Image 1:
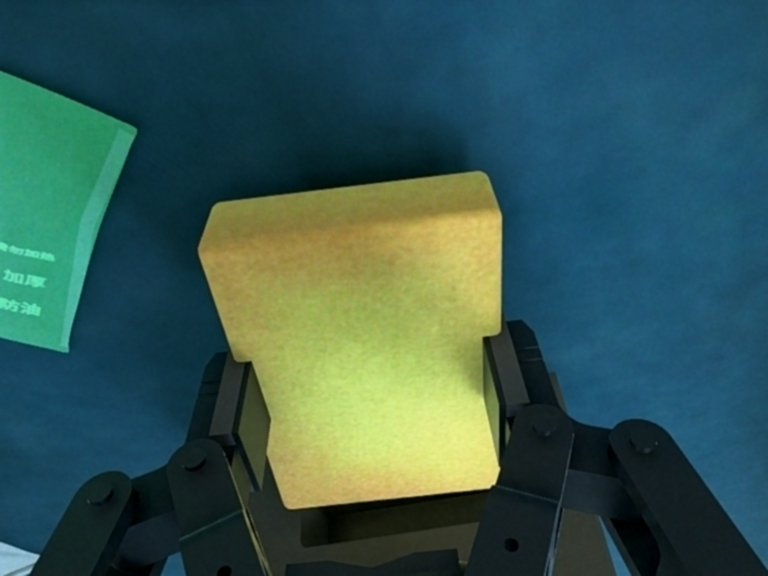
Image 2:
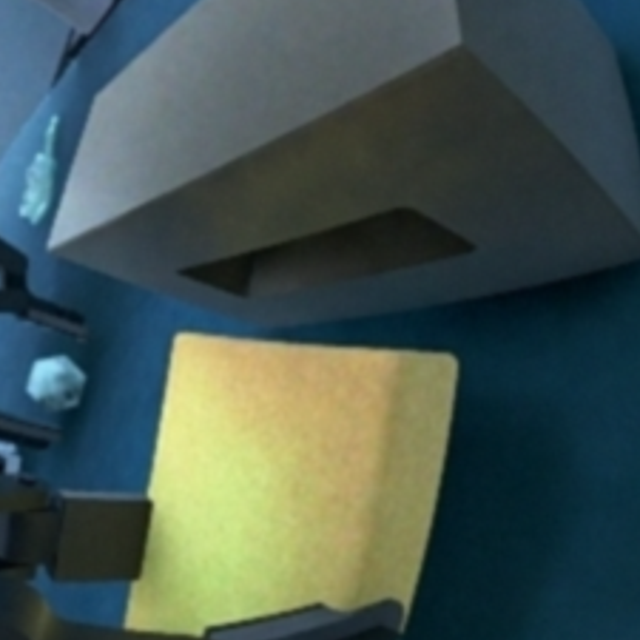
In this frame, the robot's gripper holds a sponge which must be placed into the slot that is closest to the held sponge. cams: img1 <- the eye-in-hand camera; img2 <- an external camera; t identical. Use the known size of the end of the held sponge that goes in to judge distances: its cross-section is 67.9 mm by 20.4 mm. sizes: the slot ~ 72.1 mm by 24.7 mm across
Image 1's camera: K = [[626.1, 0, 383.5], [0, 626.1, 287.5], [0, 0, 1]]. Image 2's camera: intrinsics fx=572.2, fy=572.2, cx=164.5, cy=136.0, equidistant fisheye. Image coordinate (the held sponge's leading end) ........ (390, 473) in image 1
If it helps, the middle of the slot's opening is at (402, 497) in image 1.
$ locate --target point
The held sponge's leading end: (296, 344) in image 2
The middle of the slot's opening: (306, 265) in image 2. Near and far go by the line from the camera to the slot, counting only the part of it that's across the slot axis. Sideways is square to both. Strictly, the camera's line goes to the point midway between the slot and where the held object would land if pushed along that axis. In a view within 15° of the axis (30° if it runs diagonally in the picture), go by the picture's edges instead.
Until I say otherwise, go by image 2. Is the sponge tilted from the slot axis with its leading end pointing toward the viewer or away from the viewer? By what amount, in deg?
10° toward

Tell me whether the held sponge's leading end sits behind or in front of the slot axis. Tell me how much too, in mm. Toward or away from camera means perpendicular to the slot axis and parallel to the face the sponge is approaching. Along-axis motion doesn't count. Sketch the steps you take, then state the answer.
Image 2: leading end at (296, 344), slot at (306, 265)
Image 1: leading end at (390, 473), slot at (402, 497)
Let g be the gap along the axis, d the offset away from image 2's camera, and s the offset to the right in image 2
s ≈ 0.2 mm
In image 2 it looks 16.5 mm out along the axis: 0.95 g + 0.32 d = 16.5
In image 1 it looks -0.1 mm across the axis (right is positive): 0.92 d - 0.38 s = -0.1
Solving: g = 17.4 mm, d = 0.0 mm
So: 0.0 mm

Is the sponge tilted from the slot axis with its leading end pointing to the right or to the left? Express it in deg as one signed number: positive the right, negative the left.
-2

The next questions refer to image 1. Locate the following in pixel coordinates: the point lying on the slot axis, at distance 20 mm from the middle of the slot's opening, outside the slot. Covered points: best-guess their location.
(389, 469)

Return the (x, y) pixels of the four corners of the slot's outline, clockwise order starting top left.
(302, 480), (500, 447), (515, 516), (299, 548)

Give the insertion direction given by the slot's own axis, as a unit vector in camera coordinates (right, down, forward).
[0.23, 0.67, 0.71]

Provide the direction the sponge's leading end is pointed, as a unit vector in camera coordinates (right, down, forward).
[0.12, 0.78, 0.61]

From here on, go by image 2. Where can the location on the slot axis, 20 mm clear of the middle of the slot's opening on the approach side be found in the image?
(293, 356)

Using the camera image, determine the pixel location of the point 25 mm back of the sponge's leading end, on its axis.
(279, 462)

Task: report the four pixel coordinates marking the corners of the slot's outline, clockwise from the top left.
(171, 271), (406, 204), (482, 249), (246, 299)

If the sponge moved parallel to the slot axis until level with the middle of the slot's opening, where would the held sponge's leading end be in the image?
(307, 265)

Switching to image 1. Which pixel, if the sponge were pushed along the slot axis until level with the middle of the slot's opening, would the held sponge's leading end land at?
(401, 497)

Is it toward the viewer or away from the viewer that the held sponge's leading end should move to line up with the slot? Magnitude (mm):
0.2 mm toward
